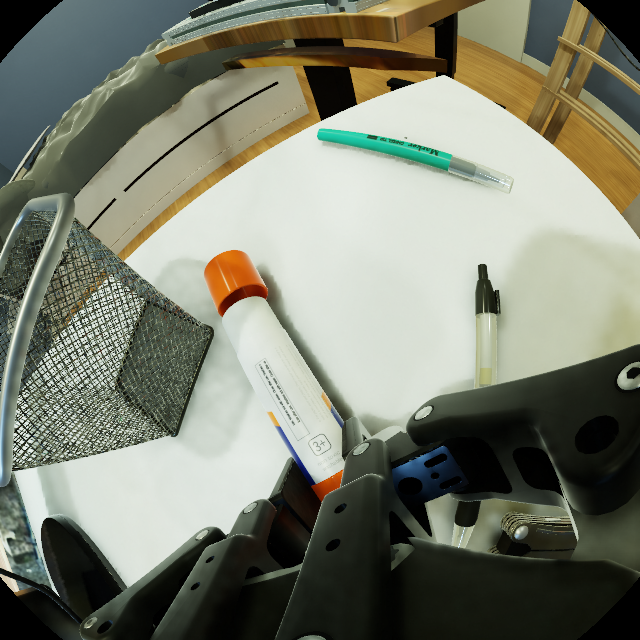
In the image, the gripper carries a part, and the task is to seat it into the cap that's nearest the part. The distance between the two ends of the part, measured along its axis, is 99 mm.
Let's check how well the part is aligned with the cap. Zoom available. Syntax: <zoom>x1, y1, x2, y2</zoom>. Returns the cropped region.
<zoom>100, 120, 400, 420</zoom>
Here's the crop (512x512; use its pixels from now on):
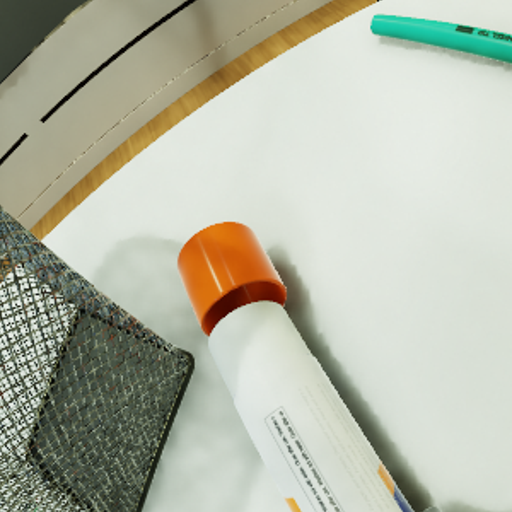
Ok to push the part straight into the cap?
Not yet. Swing the part's back end 3° to the far side, pivoting on its leading end. Shift the part 2 mm right and 2 mm to the near side. Then push it straight in.
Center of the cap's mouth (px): (245, 311)
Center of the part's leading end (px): (247, 331)
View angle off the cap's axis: 59°
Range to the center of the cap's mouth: 14.2 cm
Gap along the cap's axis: 5 mm
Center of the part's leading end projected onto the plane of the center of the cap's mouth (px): (241, 318)
